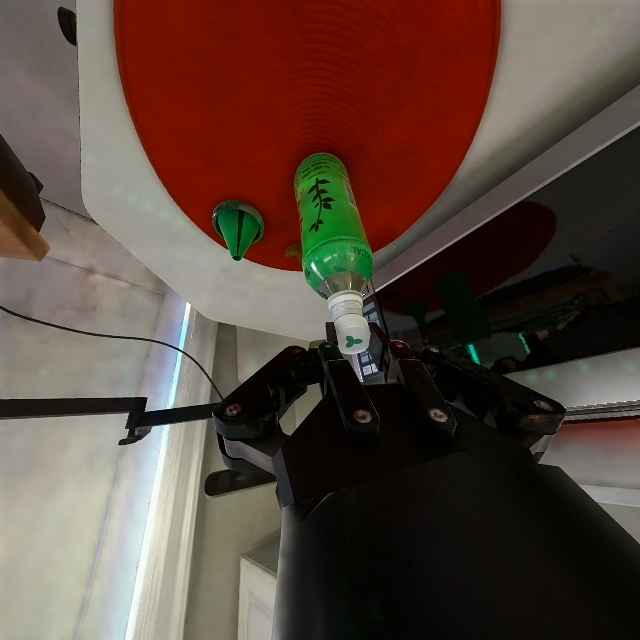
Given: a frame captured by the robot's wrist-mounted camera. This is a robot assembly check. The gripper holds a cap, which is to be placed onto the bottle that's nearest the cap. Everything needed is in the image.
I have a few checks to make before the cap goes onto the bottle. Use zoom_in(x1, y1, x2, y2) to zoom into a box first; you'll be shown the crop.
zoom_in(310, 290, 410, 390)
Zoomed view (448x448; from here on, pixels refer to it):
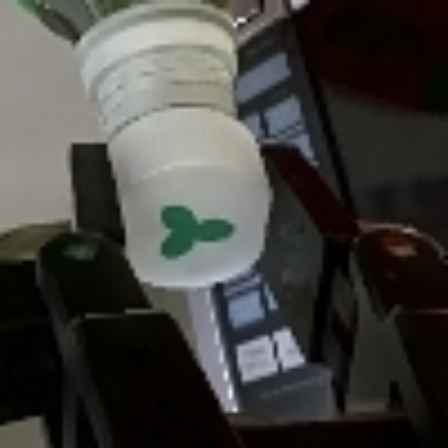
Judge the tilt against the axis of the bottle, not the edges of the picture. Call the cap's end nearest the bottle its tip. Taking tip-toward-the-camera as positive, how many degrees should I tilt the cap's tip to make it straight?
26.5 degrees
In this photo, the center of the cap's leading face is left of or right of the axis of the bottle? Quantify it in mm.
left, 0.1 mm
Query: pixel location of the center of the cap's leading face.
(178, 170)
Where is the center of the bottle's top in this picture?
(172, 135)
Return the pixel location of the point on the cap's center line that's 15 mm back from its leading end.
(190, 226)
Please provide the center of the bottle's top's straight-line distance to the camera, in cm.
18.3 cm
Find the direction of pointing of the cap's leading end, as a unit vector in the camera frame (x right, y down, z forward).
[-0.02, -0.61, 0.79]
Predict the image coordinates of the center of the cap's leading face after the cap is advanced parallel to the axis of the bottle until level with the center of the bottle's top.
(170, 131)
